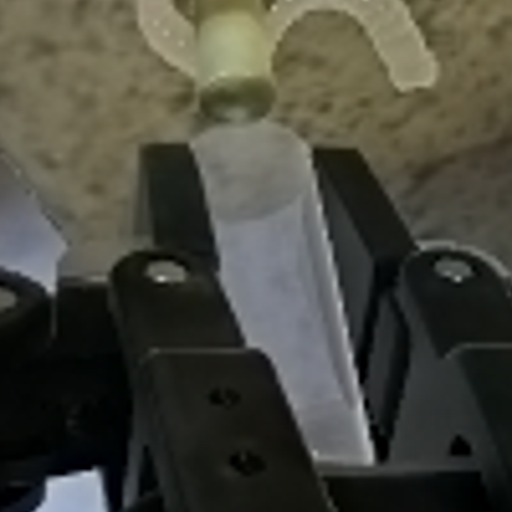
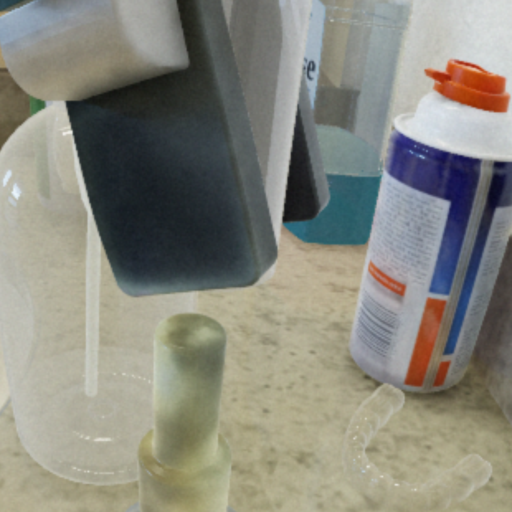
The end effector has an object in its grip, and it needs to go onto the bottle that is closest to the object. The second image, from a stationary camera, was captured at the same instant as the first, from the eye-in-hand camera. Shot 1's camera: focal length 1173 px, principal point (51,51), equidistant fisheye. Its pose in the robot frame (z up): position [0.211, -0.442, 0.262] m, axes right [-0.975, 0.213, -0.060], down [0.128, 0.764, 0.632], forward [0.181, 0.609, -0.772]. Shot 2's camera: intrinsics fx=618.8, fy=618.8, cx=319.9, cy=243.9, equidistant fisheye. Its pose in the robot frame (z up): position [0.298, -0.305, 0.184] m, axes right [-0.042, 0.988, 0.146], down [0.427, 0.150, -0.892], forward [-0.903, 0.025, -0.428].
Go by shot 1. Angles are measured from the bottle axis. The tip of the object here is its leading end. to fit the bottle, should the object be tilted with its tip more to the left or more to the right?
right
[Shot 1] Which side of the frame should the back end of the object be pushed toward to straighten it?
Left
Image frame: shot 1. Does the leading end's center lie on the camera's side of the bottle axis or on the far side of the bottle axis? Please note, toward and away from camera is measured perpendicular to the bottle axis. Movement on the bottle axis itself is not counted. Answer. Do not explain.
far side
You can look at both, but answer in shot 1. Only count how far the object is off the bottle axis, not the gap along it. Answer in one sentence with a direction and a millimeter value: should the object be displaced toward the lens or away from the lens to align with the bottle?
It should be displaced 2 mm toward the lens.
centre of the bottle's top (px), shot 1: (236,103)
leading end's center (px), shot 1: (241,173)
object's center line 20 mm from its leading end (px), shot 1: (258,275)
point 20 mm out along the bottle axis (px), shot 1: (244,197)
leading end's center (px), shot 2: (207,259)
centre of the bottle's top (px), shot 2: (191,330)
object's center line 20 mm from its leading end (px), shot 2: (217,128)
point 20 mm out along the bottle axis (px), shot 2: (197,216)
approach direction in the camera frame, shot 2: [-0.15, 0.89, 0.43]
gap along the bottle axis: 13 mm
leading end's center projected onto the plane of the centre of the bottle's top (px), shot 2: (202,332)
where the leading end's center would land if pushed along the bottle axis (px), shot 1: (236,112)
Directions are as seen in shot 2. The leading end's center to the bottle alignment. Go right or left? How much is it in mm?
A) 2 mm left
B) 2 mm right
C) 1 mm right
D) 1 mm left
A
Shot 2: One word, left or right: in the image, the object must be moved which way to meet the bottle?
left
